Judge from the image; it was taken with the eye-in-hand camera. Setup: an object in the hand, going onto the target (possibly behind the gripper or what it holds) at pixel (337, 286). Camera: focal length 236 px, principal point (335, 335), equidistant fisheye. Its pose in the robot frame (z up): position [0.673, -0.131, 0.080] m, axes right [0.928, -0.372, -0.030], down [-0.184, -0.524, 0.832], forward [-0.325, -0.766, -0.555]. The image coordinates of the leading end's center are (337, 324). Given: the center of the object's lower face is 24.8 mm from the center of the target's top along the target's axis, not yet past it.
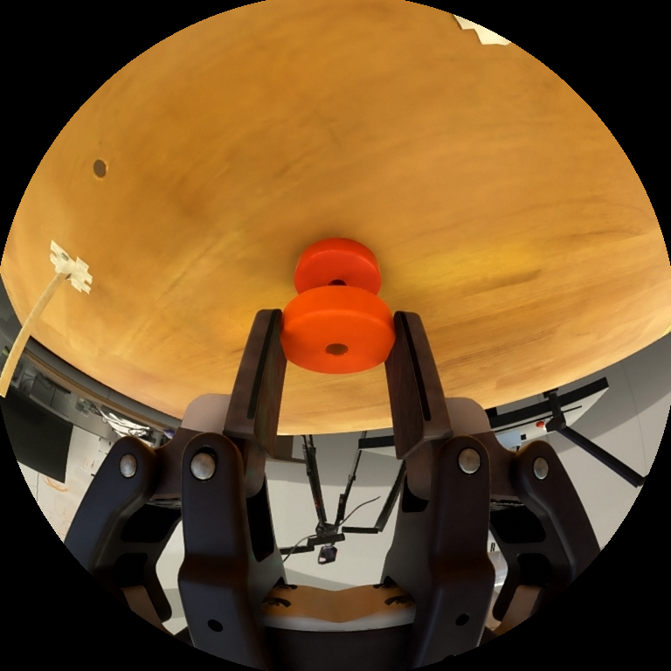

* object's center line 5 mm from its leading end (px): (336, 337)
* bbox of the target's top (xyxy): [293, 250, 381, 313]
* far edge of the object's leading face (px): (336, 352)
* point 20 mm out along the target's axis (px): (336, 324)
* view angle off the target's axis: 44°
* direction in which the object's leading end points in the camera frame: [0.01, -0.83, 0.56]
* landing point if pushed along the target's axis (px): (338, 273)
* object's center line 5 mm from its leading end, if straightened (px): (336, 337)
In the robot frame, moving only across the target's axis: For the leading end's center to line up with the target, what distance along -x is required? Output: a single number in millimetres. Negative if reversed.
+3
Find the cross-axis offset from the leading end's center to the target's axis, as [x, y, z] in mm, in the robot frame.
[-2.9, -6.1, 0.0]
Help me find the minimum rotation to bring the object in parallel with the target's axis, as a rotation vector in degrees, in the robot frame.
[0, -1, 0]
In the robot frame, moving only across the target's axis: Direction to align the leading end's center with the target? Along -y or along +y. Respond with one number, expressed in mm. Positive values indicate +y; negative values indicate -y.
-6
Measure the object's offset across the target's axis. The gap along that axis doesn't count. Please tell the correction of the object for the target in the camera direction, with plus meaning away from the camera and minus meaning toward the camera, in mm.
+7 mm
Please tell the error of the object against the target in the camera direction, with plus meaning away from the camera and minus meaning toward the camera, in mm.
-7 mm
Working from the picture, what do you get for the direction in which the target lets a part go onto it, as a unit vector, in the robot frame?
[0.00, 0.00, -1.00]
